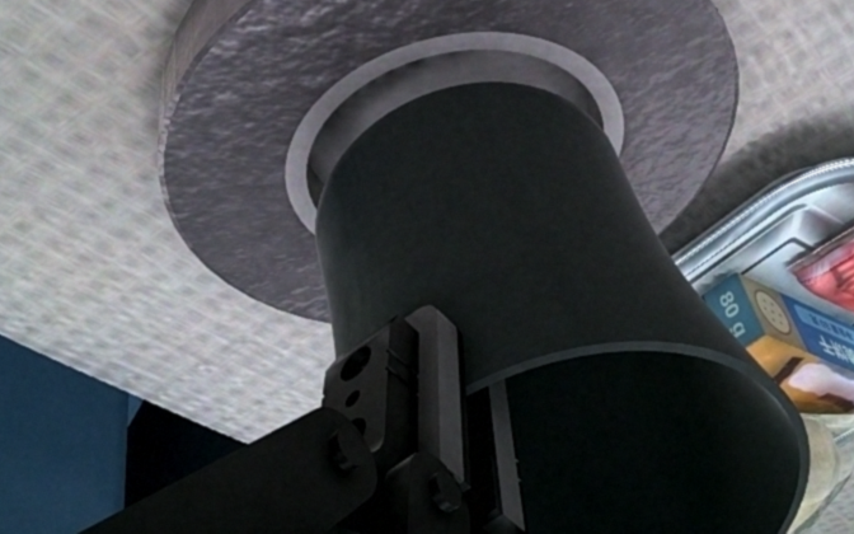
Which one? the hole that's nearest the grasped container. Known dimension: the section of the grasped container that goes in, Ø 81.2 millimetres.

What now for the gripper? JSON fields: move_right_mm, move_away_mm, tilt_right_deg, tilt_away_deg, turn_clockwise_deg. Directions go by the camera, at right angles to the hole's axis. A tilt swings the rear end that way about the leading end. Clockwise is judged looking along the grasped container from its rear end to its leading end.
{"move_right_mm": -0.1, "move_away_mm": 1.2, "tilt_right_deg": -4, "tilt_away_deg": 13, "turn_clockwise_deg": 0}
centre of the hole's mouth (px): (457, 164)
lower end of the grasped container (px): (470, 215)
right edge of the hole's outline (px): (603, 127)
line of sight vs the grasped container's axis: 38 degrees
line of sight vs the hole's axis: 49 degrees
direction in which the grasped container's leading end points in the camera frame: [-0.19, -0.51, 0.84]
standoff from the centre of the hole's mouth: 19.4 mm
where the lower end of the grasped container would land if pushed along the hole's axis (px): (457, 161)
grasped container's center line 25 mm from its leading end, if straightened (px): (490, 294)
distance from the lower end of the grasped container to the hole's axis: 1.2 mm
